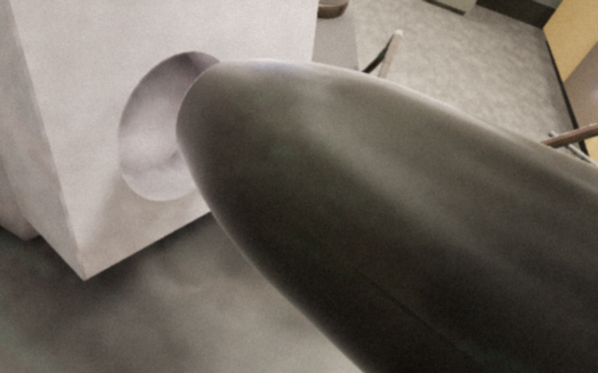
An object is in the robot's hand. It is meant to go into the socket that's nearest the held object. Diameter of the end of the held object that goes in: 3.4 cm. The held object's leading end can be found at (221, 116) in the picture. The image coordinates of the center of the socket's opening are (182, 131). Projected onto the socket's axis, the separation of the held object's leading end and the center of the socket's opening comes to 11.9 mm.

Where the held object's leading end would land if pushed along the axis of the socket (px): (187, 98)
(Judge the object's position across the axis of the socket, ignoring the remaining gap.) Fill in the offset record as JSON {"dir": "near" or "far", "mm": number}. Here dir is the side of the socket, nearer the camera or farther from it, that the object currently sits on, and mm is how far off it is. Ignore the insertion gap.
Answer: {"dir": "near", "mm": 3.7}
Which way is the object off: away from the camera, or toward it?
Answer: toward
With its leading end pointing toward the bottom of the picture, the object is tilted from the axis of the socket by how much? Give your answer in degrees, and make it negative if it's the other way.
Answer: -4.3
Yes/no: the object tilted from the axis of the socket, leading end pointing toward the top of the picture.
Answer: Yes
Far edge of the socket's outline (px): (226, 154)
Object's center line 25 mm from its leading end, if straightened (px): (310, 163)
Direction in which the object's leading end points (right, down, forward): [-0.59, -0.53, 0.61]
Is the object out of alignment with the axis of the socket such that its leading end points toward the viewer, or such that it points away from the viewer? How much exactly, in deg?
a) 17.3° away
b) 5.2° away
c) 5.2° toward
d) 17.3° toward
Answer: b
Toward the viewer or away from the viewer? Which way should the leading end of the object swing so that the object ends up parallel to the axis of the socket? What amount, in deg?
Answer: 5.2° toward
